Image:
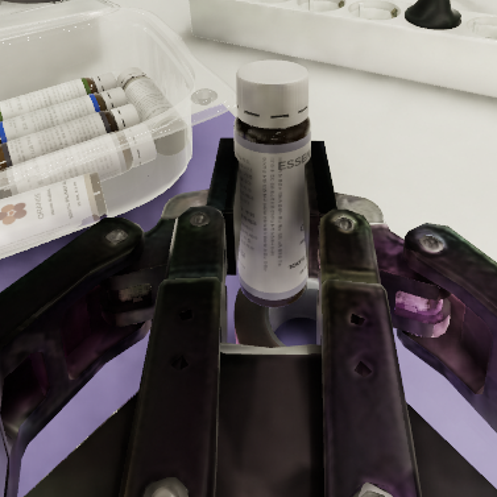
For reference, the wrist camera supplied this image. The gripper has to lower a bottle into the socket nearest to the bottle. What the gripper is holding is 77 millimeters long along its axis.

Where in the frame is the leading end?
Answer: (272, 281)

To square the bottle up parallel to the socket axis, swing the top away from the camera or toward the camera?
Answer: Toward

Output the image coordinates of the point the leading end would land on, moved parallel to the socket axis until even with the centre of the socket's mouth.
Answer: (273, 310)

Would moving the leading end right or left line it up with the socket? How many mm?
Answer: 12 mm right

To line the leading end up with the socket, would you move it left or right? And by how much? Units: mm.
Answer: 12 mm right

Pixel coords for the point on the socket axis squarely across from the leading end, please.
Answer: (307, 284)

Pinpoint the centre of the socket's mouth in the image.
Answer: (306, 313)

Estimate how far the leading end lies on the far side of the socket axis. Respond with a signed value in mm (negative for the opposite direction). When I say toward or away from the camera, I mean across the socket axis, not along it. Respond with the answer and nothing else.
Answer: 0

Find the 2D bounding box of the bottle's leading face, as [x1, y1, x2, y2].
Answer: [238, 257, 306, 309]

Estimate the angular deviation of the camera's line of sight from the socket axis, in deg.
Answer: 32

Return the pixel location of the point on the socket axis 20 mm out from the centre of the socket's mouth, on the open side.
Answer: (307, 276)

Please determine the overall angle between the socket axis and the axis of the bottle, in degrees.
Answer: 11
